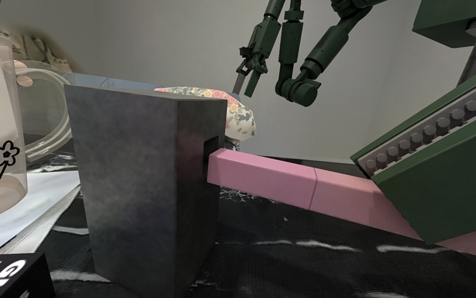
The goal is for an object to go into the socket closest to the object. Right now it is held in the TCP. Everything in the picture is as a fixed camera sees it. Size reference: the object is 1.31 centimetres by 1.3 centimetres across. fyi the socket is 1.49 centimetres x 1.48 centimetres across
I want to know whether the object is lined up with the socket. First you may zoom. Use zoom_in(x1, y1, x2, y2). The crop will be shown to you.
zoom_in(190, 90, 340, 240)
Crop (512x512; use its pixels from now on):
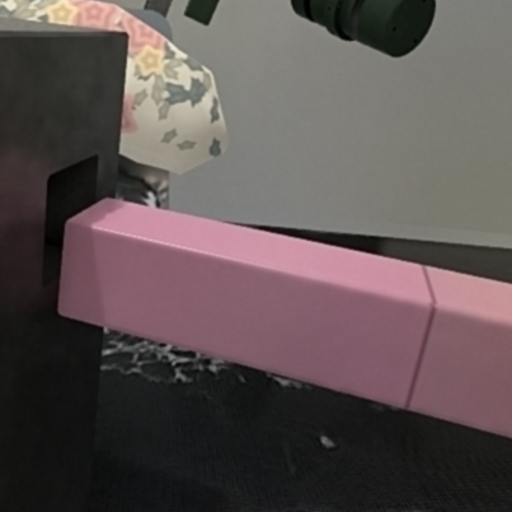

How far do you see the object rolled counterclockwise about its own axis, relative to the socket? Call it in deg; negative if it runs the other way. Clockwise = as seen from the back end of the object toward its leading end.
-1

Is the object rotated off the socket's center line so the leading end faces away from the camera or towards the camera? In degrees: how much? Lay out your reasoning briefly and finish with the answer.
If it were straight, the object would be seen about 68° from end-on
It's seen about 69° from end-on
Its back end leans 69 - 68 = 1° away from the camera, so its leading end points towards the camera
Answer: towards, 1°

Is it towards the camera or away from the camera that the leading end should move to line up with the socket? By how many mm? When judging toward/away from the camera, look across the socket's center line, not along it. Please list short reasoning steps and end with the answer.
Leading end at (81, 252), socket at (71, 217)
Gap along the axis ≈ 1.6 mm
Pushed straight in, it lands at (70, 250)
Its miss has a component of 6.3 px away from the camera
Scale that way ≈ 2.98 px/mm
Offset = 6.3 / 2.98 = 2.1 mm
Answer: towards, 2.1 mm

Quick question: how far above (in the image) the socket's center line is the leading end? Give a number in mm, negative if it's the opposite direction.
-4.3

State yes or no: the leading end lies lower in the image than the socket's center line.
yes

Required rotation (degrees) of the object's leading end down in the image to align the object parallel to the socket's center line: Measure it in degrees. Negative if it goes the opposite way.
0
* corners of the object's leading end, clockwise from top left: (63, 219), (104, 195), (96, 280), (55, 316)
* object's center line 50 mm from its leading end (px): (482, 349)
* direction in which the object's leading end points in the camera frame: [-0.95, -0.20, 0.25]
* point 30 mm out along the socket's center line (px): (299, 267)
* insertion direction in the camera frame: [-0.95, -0.19, 0.27]
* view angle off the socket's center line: 66°
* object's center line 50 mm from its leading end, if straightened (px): (484, 346)
